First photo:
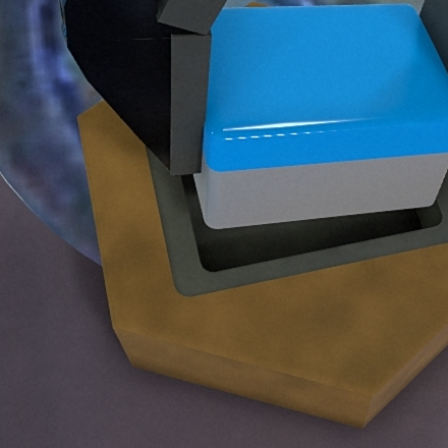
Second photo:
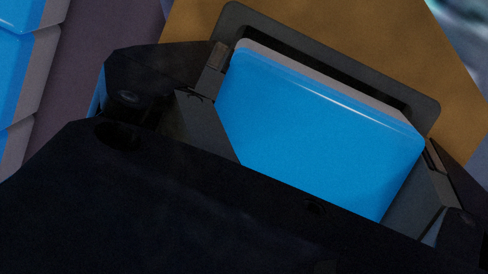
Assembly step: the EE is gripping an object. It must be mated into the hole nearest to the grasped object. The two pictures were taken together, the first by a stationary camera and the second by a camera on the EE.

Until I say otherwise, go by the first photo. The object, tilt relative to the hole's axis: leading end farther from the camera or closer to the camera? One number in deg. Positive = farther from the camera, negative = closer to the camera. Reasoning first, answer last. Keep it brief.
If it were straight, the object would be seen about 36° from end-on
It's seen about 45° from end-on
Its rear end leans 45 - 36 = 9° farther from the camera, so its leading end points closer to the camera
Answer: -9
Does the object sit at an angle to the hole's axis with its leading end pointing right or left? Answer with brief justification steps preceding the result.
Leading end at (305, 158)
20 mm back along its center line: (318, 88)
If it were straight, that would be at (307, 98)
The difference has a component of 10.5 px right
At about 4.96 px/mm, that's 10.5 / 4.96 = 2.1 mm
Its rear end leans asin(2.1 / 20) = 6° that way, so its leading end points left
Answer: Left
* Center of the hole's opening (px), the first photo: (305, 173)
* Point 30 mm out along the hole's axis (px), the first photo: (308, 84)
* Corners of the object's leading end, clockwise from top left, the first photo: (176, 108), (387, 95), (436, 208), (206, 233)
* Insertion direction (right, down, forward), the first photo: [-0.07, 0.41, 0.91]
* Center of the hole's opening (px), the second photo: (296, 124)
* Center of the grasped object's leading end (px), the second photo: (294, 129)
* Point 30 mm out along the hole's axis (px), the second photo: (281, 162)
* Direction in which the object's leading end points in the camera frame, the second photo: [0.04, -0.30, 0.95]
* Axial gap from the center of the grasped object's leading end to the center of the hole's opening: 5.6 mm
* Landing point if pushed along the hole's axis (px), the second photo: (297, 123)
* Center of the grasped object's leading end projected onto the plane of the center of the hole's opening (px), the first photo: (305, 172)
